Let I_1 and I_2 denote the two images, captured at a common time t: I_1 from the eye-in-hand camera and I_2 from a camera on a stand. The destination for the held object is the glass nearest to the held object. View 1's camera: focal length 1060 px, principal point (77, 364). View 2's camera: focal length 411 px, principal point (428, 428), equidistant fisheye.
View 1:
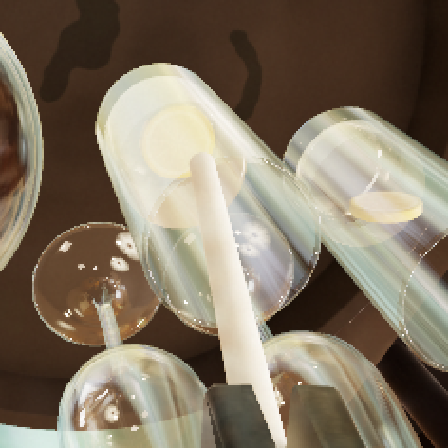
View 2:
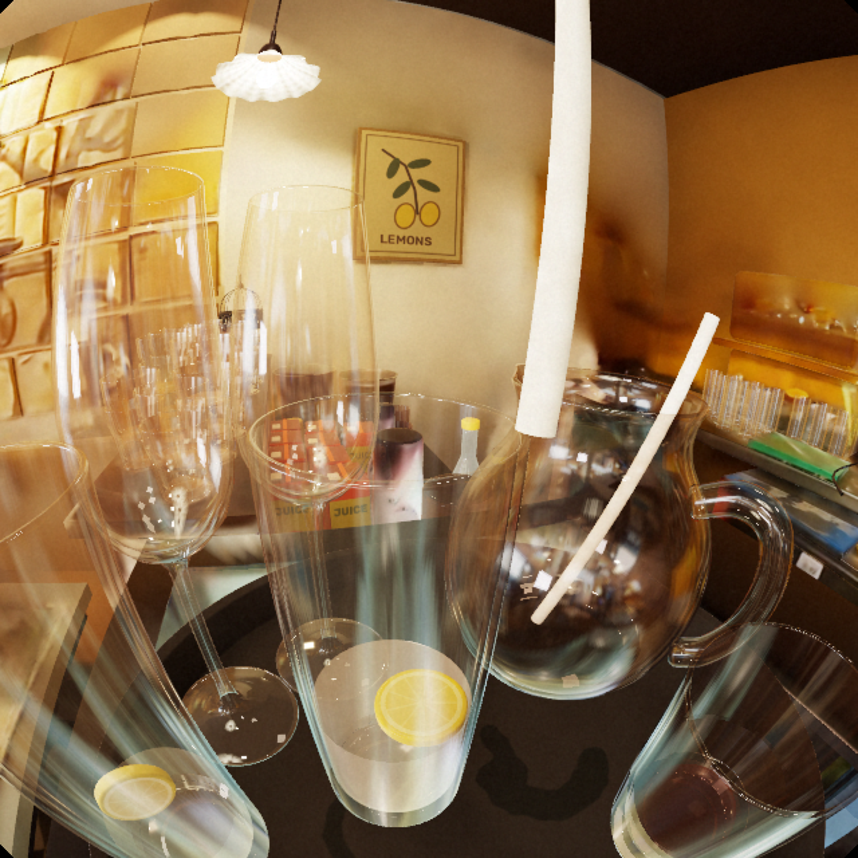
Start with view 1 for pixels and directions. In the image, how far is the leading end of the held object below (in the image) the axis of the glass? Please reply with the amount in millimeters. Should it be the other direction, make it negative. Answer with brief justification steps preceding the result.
Leading end at (201, 164), glass at (231, 245)
Gap along the axis ≈ 2.9 mm
Pushed straight in, it lands at (199, 162)
Its miss has a component of 84.7 px toward the top of the picture
Scale that way ≈ 3.0 px/mm
Offset = 84.7 / 3.0 = 28.2 mm
So: -28.2
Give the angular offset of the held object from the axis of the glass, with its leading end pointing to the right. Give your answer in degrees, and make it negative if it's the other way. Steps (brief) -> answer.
Leading end at (201, 164)
50 mm back along its center line: (212, 215)
If it were straight, that would be at (239, 214)
The difference has a component of 26.2 px to the left
At about 3.63 px/mm, that's 26.2 / 3.63 = 7.2 mm
Its back end leans asin(7.2 / 50) = 8° that way, so its leading end points to the right
So: +8
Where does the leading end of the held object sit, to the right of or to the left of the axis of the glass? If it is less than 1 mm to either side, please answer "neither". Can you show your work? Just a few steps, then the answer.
Leading end at (201, 164), glass at (231, 245)
Gap along the axis ≈ 2.9 mm
Pushed straight in, it lands at (199, 162)
Its miss has a component of 37.1 px to the left
Scale that way ≈ 3.05 px/mm
Offset = 37.1 / 3.05 = 12.2 mm
So: Left
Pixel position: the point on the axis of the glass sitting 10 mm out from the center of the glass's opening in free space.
(239, 256)
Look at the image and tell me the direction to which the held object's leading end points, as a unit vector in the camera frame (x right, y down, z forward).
[0.05, -0.44, 0.90]
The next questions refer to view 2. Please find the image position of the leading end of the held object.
(535, 432)
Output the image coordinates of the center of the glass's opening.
(388, 425)
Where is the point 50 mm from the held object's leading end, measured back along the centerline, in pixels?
(568, 180)
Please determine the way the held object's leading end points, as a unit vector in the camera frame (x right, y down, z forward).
[-0.13, 0.97, 0.22]
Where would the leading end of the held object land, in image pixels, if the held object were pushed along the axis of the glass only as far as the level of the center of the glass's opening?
(533, 446)
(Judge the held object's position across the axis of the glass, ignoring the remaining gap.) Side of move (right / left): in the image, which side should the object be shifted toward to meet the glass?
Left
